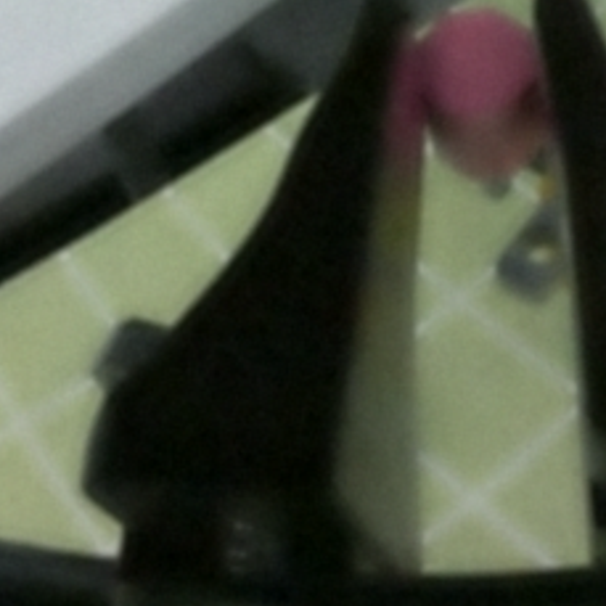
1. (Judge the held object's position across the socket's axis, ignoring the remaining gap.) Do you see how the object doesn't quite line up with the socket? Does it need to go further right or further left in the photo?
It needs to go further right.

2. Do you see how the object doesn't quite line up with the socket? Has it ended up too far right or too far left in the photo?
It's ended up too far left.

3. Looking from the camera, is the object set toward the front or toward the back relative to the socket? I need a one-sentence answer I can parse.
It is set toward the back.

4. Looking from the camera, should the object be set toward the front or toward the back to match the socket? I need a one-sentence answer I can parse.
It should be set toward the front.

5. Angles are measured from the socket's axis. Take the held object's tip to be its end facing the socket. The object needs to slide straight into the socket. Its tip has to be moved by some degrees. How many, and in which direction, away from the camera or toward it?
14.7 degrees, toward the camera.
